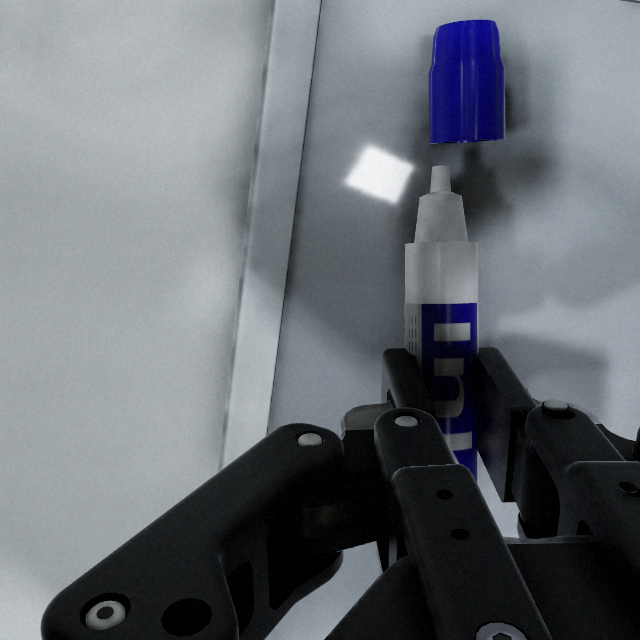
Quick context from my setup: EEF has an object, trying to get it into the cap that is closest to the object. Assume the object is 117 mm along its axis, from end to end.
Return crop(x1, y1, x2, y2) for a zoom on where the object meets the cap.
crop(290, 100, 530, 340)
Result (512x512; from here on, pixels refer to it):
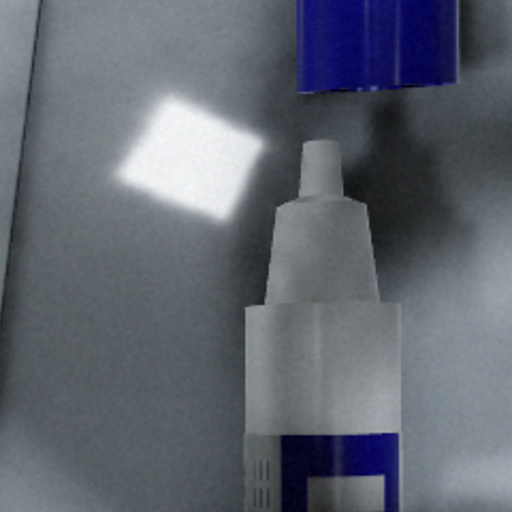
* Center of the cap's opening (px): (377, 88)
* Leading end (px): (321, 142)
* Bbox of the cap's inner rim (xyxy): [311, 83, 443, 92]
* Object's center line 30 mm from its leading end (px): (321, 407)
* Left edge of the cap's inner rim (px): (311, 92)
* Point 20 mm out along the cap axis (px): (378, 261)
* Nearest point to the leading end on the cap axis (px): (377, 139)
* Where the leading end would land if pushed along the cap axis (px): (320, 89)
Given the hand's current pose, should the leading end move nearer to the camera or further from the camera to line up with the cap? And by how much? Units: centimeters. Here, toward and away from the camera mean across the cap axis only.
Can't tell exactly from this view: somewhere between 0.3 cm further and 3.2 cm further. A closer look or another angle would help.
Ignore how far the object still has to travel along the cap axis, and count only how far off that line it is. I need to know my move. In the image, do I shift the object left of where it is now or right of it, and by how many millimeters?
Right of it, 6 mm
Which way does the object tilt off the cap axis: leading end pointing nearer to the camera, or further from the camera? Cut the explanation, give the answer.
Further
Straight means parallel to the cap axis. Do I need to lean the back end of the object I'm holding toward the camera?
No.
